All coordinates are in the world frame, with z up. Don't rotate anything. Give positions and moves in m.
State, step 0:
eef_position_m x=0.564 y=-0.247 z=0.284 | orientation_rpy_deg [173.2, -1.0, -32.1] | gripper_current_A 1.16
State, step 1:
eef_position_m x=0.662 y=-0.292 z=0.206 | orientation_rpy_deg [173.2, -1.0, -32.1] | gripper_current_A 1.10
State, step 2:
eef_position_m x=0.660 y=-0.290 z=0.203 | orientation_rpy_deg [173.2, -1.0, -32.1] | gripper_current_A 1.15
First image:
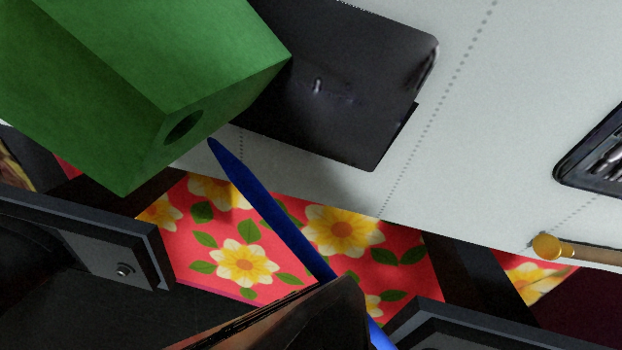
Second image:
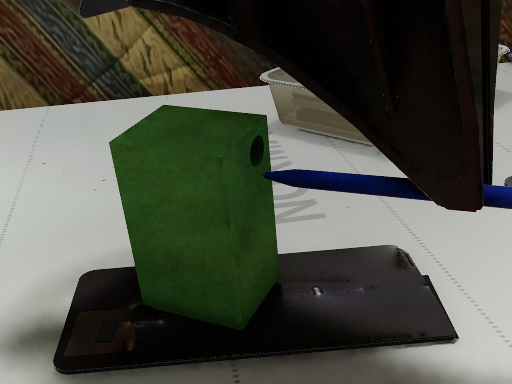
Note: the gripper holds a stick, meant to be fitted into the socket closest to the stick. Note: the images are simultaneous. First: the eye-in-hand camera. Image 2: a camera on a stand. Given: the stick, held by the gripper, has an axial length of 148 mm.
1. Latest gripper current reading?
1.15 A
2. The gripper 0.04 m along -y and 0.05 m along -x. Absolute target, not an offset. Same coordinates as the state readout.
x=0.610 y=-0.330 z=0.203
